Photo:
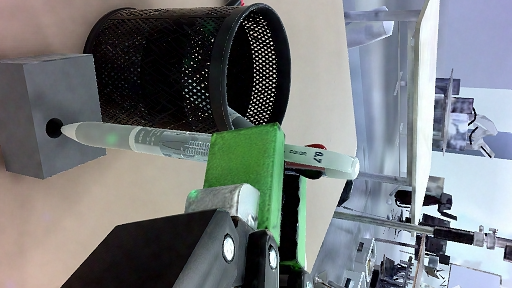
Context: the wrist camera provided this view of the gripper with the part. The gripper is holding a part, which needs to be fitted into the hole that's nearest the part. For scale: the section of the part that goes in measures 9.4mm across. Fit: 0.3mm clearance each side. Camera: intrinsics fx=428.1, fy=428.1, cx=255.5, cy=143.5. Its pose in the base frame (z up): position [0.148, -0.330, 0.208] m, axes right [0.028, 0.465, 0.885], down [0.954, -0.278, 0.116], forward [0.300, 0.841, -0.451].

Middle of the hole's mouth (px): (54, 128)
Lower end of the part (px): (63, 129)
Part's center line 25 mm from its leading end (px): (98, 134)
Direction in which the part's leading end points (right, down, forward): [-0.84, -0.10, 0.53]
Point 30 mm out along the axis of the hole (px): (99, 134)
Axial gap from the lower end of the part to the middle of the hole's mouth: 6.5 mm
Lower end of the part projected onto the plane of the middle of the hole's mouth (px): (54, 128)
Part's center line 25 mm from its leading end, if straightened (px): (101, 135)

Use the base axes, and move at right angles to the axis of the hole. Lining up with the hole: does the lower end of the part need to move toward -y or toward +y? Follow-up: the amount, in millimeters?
0.2 mm +y

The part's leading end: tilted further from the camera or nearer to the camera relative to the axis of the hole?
Further

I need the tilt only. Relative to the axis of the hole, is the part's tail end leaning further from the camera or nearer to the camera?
Nearer

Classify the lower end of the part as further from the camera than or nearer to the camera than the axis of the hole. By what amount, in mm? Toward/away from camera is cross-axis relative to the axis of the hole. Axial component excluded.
0.1 mm nearer

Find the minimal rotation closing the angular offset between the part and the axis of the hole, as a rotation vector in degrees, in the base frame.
[-5, 2, 0]

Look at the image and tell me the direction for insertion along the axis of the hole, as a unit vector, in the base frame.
[0.00, 0.00, -1.00]

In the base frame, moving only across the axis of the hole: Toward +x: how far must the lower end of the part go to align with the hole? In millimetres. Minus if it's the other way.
0.0

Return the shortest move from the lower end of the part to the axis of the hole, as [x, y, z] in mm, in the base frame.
[0.0, 0.2, 0.0]
